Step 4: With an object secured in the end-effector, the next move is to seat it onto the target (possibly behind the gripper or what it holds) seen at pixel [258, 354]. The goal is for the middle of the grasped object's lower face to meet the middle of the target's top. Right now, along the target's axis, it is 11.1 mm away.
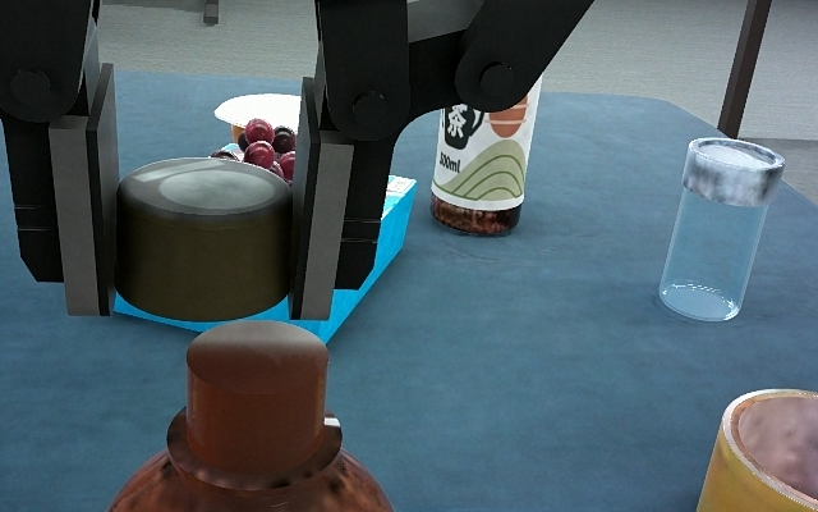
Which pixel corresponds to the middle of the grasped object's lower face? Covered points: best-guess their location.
(204, 279)
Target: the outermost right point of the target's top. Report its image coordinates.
(329, 354)
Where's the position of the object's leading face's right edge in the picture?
(291, 281)
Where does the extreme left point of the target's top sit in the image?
(185, 354)
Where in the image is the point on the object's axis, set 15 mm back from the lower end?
(206, 201)
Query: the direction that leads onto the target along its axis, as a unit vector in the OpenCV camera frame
[-0.09, 0.90, 0.43]
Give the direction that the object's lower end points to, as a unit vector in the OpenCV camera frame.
[-0.11, 0.90, 0.42]
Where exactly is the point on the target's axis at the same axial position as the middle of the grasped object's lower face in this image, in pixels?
(260, 299)
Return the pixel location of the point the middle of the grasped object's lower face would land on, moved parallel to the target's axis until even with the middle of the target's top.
(204, 334)
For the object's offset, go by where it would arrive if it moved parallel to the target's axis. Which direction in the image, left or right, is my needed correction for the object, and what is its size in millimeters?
Right, 9.6 mm
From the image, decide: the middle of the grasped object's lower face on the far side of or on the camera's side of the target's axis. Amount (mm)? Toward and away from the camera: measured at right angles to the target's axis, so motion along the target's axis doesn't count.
far side, 7.1 mm
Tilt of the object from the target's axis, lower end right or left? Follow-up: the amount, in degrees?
left, 1°
